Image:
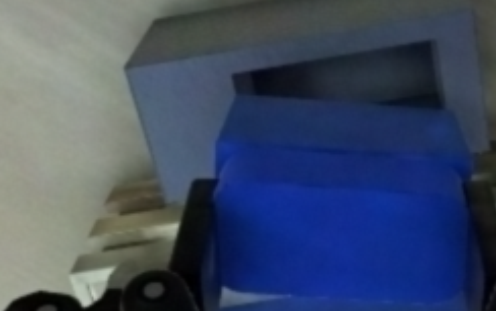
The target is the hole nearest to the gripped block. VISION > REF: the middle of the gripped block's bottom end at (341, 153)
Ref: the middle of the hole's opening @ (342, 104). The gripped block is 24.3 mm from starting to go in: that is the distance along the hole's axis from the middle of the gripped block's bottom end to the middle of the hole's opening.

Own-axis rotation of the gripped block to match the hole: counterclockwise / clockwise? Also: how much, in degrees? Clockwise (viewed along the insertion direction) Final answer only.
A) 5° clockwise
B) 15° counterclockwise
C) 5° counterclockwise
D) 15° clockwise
B
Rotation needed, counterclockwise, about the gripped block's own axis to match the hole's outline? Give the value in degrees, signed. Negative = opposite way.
15
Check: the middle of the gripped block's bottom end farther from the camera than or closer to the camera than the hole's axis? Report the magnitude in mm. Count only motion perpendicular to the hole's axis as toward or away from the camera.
Farther, 5.2 mm
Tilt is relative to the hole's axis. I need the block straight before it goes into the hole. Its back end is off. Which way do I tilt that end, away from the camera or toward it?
Away from the camera.
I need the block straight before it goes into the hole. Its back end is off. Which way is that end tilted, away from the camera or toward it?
Toward the camera.
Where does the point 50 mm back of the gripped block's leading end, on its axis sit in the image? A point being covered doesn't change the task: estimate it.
(340, 229)
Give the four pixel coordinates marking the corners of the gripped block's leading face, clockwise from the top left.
(234, 93), (455, 110), (443, 209), (231, 194)
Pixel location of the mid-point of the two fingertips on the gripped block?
(341, 201)
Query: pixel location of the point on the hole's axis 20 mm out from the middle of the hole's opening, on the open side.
(343, 130)
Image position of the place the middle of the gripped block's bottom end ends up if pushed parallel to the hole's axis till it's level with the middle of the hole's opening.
(341, 119)
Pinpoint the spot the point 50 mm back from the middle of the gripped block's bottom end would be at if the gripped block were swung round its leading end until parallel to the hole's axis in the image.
(343, 246)
